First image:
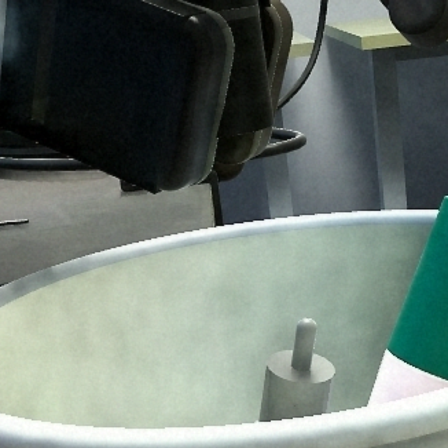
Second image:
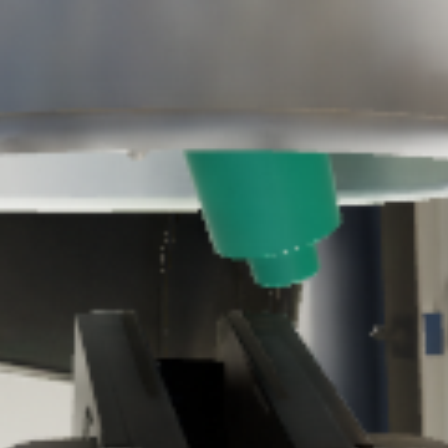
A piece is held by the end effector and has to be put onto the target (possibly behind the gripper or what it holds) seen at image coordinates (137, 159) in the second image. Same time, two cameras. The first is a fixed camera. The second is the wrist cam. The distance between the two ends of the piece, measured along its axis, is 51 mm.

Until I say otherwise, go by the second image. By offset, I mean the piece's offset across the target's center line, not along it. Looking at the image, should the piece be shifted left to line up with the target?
Yes
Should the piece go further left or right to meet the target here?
left
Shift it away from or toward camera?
Away
